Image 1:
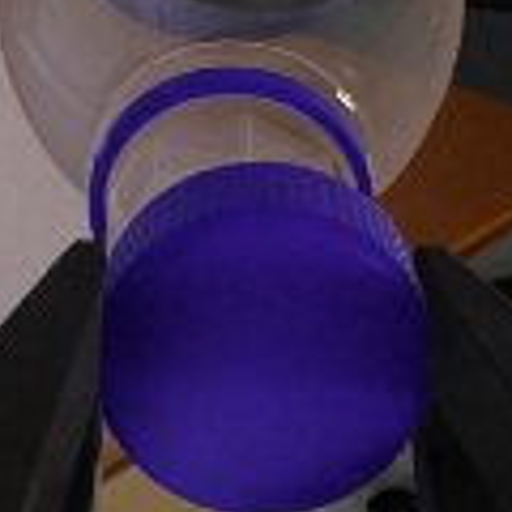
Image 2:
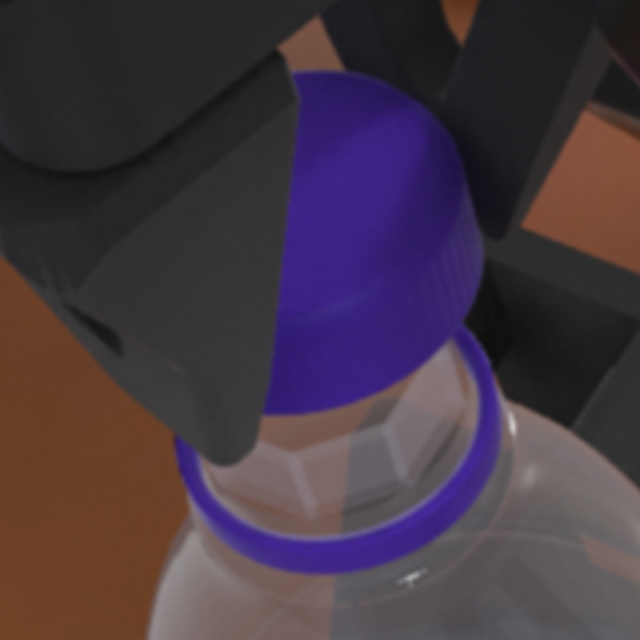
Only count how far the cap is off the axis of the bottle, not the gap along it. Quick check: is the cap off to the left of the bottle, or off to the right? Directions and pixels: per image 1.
It's off to the right.
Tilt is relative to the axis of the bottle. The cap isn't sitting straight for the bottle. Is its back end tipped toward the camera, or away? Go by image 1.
Toward
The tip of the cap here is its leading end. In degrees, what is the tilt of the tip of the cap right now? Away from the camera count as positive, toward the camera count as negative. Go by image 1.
+4°
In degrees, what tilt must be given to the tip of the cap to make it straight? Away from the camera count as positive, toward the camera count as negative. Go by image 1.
-4°
